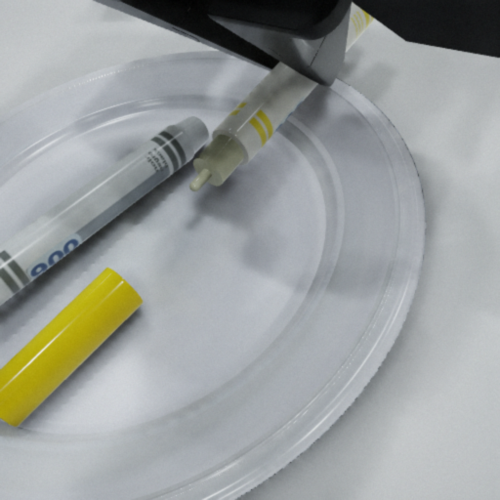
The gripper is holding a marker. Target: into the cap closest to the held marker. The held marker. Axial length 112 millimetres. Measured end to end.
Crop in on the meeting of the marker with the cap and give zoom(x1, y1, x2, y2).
zoom(0, 50, 290, 340)
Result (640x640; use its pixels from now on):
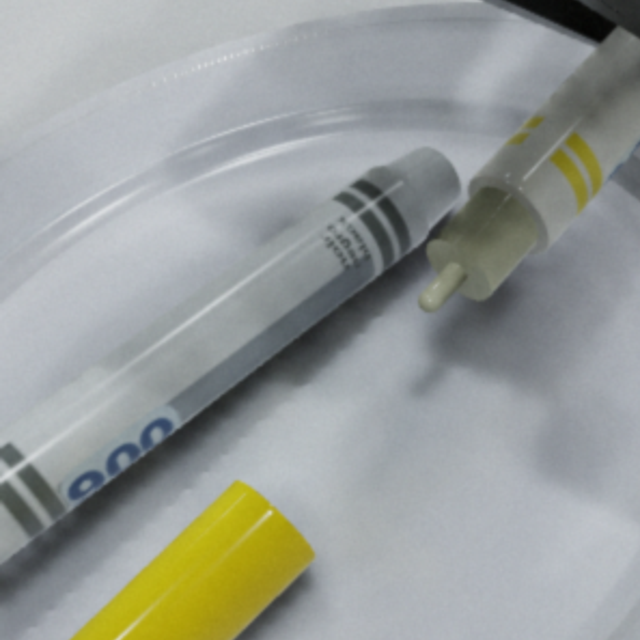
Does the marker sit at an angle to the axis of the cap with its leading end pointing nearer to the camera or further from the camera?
nearer
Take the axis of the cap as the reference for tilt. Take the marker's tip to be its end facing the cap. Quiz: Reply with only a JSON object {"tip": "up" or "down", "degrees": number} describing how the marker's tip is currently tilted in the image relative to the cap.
{"tip": "down", "degrees": 3.8}
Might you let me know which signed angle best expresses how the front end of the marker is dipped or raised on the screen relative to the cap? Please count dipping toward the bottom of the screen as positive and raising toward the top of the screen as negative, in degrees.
+3.8°
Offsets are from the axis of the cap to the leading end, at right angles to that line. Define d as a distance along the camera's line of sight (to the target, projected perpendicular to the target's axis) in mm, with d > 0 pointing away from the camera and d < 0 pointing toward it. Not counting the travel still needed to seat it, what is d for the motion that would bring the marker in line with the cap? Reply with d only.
6.9
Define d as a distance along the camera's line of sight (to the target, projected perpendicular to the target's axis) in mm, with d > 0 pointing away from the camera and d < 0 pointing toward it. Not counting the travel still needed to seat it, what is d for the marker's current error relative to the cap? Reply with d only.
-6.9
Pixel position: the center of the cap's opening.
[276, 519]
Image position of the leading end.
[422, 309]
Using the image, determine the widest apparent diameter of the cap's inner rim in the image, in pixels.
107 px
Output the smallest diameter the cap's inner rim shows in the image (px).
14 px
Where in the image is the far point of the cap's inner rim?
[270, 523]
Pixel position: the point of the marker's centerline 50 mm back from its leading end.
[629, 84]
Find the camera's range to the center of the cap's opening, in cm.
15.6 cm
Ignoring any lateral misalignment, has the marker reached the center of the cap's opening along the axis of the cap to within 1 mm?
no
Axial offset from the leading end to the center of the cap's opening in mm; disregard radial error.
32.0 mm
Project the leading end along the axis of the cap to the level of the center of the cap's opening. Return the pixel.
[244, 477]
